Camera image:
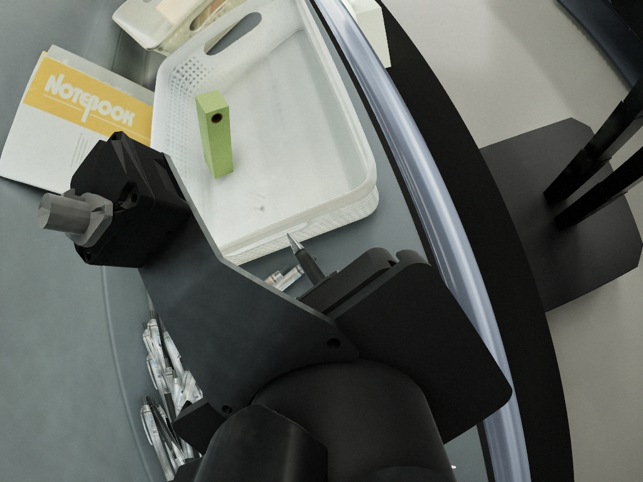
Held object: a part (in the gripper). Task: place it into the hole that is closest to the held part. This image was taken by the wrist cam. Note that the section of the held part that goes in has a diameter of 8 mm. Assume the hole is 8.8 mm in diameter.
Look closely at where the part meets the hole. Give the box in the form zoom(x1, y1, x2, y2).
zoom(140, 90, 400, 350)
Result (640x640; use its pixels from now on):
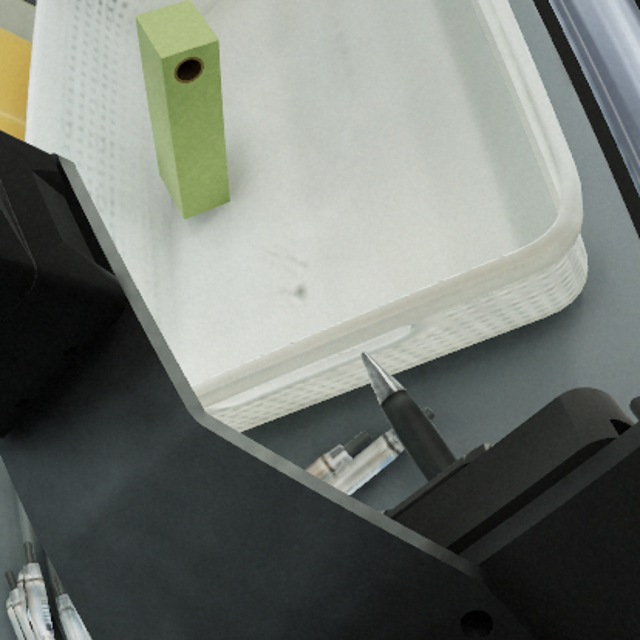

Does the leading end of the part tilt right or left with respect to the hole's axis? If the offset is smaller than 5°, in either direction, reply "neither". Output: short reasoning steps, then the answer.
Leading end at (363, 353)
30 mm back along its center line: (426, 446)
If it were straight, that would be at (425, 446)
The difference has a component of 0.0 px left
At about 4.09 px/mm, that's 0.0 / 4.09 = 0.0 mm
Its back end leans asin(0.0 / 30) = 0° that way
=> neither

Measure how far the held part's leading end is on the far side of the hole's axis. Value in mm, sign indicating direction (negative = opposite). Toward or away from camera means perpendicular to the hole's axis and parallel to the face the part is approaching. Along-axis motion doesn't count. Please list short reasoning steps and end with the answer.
Leading end at (363, 353), hole at (189, 70)
Gap along the axis ≈ 124.2 mm
Pushed straight in, it lands at (183, 78)
Its miss has a component of 3.9 px to the far side
Scale that way ≈ 2.13 px/mm
Offset = 3.9 / 2.13 = 1.8 mm
=> 1.8

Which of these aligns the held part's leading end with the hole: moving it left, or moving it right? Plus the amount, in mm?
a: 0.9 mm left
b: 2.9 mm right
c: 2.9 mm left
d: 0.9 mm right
b

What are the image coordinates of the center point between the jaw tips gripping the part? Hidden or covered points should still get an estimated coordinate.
(478, 520)

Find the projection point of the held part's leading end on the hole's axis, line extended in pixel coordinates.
(371, 344)

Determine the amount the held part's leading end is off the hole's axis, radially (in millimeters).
3.5 mm
